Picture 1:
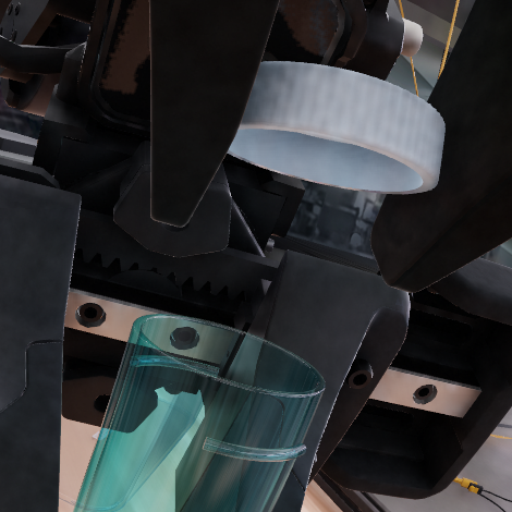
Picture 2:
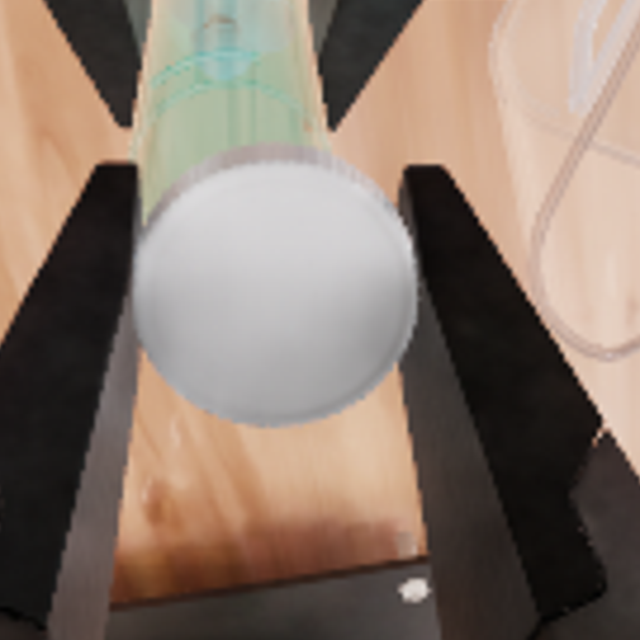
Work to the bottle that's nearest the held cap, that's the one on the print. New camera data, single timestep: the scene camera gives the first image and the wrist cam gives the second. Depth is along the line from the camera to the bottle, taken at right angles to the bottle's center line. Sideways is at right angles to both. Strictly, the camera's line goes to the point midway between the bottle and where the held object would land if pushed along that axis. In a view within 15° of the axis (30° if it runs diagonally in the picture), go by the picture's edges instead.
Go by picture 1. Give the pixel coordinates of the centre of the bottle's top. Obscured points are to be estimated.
(231, 349)

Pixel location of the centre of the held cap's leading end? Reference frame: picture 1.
(320, 162)

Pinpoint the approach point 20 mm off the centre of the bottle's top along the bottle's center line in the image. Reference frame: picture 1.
(286, 174)

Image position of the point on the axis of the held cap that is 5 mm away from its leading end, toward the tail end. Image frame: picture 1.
(328, 118)

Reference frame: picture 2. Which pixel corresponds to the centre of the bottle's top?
(230, 177)

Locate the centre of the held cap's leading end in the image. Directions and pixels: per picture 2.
(273, 275)

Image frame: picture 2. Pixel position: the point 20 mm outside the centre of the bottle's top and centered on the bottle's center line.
(233, 268)

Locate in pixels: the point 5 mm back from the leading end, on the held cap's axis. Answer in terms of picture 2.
(274, 294)

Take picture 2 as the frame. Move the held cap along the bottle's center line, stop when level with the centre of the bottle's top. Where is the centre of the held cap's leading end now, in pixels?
(264, 172)

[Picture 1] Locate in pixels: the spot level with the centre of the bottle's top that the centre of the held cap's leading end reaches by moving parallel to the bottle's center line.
(259, 355)

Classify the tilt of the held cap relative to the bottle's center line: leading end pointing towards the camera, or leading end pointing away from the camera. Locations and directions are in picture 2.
away

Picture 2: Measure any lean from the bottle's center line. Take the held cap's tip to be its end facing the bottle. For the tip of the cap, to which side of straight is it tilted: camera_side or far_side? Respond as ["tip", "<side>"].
["tip", "far_side"]

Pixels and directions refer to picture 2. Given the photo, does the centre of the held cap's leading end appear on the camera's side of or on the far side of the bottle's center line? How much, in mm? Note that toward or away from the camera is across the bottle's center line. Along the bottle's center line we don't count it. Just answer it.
0.3 mm to the camera's side

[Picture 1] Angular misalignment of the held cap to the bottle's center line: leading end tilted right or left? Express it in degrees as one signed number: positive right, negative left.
+4

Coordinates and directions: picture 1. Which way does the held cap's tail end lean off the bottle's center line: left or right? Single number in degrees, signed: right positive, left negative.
-4
